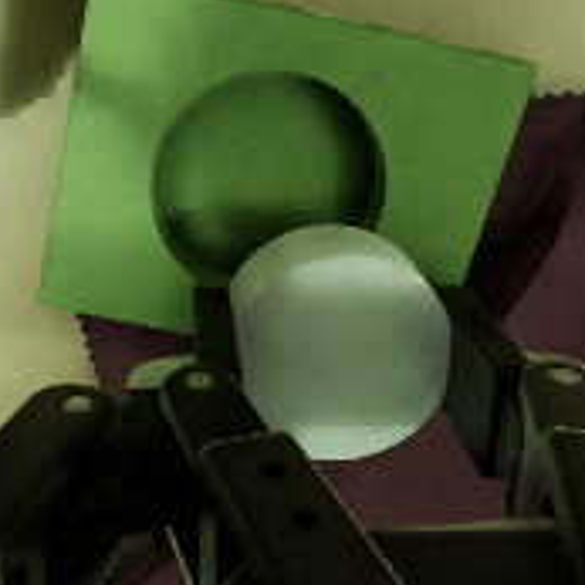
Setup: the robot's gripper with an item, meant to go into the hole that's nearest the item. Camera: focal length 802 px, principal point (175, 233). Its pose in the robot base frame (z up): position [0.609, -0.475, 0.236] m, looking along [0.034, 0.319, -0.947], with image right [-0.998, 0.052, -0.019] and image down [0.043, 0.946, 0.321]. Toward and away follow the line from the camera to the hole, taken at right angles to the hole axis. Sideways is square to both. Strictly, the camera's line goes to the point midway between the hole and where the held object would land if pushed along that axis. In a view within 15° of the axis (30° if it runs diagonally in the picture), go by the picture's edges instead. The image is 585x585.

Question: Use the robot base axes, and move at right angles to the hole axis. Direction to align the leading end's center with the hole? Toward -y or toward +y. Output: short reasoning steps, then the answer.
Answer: Move to the right ≈ -1.9 mm, along [-0.95, -0.31, 0.00]
Move further from the camera ≈ -31.7 mm, along [-0.31, 0.95, 0.00]
y: -1.9 × -0.31 + -31.7 × 0.95 = -29.5 mm
=> -y
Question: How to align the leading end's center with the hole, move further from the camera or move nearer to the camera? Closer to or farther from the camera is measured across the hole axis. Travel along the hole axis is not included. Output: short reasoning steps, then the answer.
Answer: Leading end at (323, 323), hole at (267, 190)
Gap along the axis ≈ 1.2 mm
Pushed straight in, it lands at (323, 320)
Its miss has a component of 141.4 px further from the camera
Scale that way ≈ 4.46 px/mm
Offset = 141.4 / 4.46 = 31.7 mm
=> nearer
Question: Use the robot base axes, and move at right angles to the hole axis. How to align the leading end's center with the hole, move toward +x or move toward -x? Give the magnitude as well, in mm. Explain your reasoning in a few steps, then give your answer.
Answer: Move to the right ≈ -1.9 mm, along [-0.95, -0.31, 0.00]
Move further from the camera ≈ -31.7 mm, along [-0.31, 0.95, 0.00]
x: -1.9 × -0.95 + -31.7 × -0.31 = 11.6 mm
=> 11.6 mm +x
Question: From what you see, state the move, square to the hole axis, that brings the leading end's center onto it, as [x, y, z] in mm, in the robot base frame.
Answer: [11.4, -29.6, 0.0]
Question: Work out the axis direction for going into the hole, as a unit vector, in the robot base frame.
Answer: [0.00, 0.00, -1.00]
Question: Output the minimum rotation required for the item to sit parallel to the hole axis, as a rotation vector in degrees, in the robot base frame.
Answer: [0, 1, 0]
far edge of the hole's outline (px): (303, 292)
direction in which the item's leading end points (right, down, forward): [0.00, -0.32, 0.95]
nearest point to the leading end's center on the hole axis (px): (268, 191)
